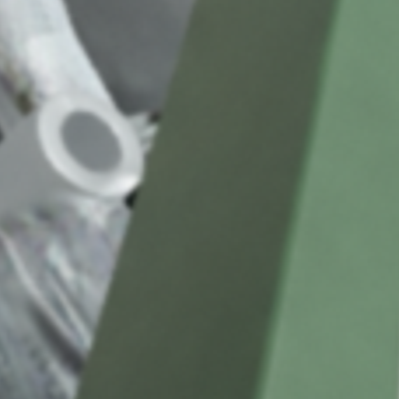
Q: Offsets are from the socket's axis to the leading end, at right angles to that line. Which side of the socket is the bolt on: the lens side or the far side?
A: the lens side
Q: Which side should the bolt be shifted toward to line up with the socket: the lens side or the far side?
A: the far side
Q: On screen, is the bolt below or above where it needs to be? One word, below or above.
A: below
